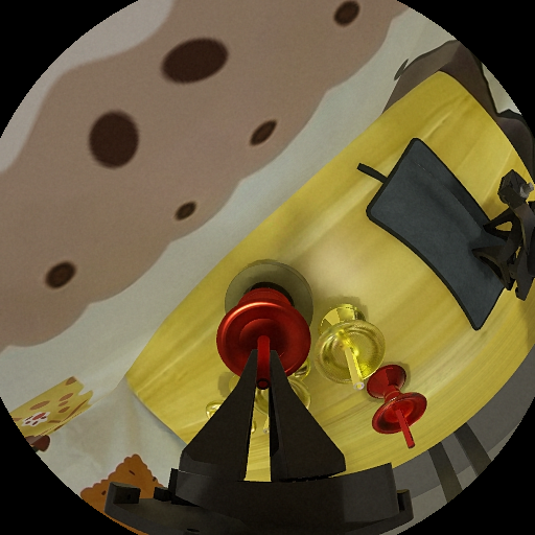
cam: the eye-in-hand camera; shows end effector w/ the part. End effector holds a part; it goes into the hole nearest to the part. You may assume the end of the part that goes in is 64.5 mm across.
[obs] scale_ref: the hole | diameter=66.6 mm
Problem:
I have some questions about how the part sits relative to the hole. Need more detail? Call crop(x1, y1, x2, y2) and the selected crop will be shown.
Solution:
crop(150, 200, 380, 430)
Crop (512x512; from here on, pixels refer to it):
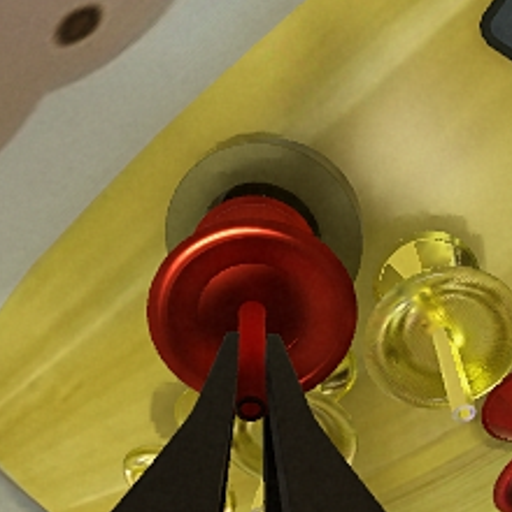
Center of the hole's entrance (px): [258, 244]
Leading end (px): [253, 258]
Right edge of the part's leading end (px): [317, 258]
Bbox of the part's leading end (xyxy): [189, 195, 317, 316]
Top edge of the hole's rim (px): [258, 182]
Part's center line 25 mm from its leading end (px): [252, 274]
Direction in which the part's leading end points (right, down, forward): [-0.01, -0.06, 1.00]
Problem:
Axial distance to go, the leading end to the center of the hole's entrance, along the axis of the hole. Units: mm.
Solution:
Unclear from this far: probably 4 to 29 mm. A closer look would help.
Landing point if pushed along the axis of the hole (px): [259, 251]
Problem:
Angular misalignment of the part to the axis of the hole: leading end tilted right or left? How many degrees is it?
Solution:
14.2° left
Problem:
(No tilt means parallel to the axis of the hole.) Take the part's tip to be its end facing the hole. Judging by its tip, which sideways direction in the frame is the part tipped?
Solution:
Left
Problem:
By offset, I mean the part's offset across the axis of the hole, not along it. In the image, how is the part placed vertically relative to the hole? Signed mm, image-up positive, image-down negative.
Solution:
-3.6 mm
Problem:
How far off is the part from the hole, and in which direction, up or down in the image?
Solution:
3.6 mm down
